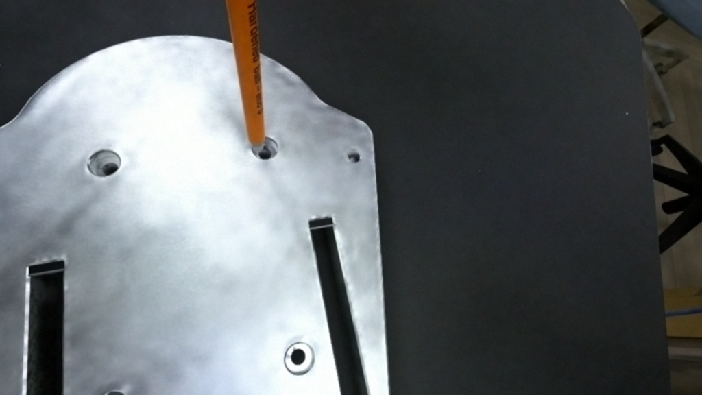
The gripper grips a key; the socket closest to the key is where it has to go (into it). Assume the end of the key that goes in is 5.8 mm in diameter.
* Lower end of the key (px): (257, 148)
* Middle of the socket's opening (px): (264, 148)
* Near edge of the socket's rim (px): (265, 158)
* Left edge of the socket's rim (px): (252, 148)
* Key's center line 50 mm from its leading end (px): (250, 81)
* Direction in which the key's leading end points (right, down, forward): [-0.19, 0.35, 0.92]
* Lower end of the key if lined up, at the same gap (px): (264, 143)
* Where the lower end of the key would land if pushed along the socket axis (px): (258, 153)
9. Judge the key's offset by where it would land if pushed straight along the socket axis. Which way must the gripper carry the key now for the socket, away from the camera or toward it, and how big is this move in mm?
Away from the camera, 3 mm.
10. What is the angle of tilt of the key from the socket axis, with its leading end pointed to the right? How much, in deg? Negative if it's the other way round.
+1.7
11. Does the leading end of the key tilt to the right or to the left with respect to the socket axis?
Right
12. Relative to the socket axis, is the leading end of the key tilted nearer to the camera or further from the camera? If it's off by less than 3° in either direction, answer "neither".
neither
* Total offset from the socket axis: 5 mm
